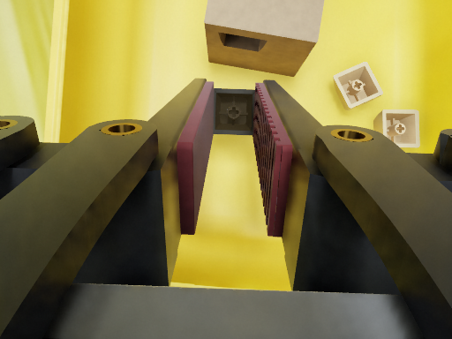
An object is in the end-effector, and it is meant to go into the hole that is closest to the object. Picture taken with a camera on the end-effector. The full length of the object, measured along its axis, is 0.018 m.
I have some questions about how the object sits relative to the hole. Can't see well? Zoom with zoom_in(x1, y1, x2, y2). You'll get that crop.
zoom_in(170, 10, 320, 160)
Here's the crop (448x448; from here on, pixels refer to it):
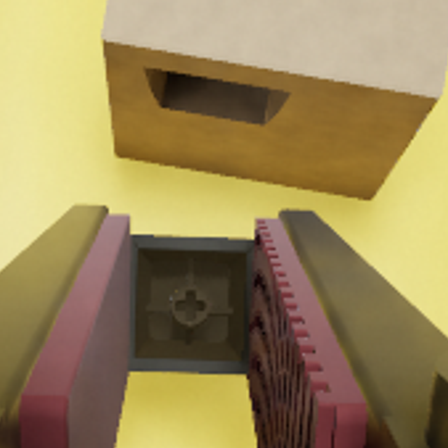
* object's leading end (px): (191, 242)
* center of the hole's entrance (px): (214, 98)
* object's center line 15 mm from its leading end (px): (188, 352)
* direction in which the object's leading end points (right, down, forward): [0.03, -1.00, -0.03]
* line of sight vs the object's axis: 77.9 degrees
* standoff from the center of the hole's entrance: 20.6 mm
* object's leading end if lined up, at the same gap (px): (189, 243)
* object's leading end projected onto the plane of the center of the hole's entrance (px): (217, 97)
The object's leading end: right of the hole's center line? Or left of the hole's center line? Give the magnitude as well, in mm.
right, 0.3 mm
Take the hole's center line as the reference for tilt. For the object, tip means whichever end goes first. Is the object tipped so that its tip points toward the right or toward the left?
Its tip points toward the left.
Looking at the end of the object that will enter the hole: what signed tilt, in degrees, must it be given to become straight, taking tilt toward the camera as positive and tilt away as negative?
-4.7°
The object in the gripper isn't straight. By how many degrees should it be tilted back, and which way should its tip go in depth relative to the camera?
4.7°, tip away from the camera
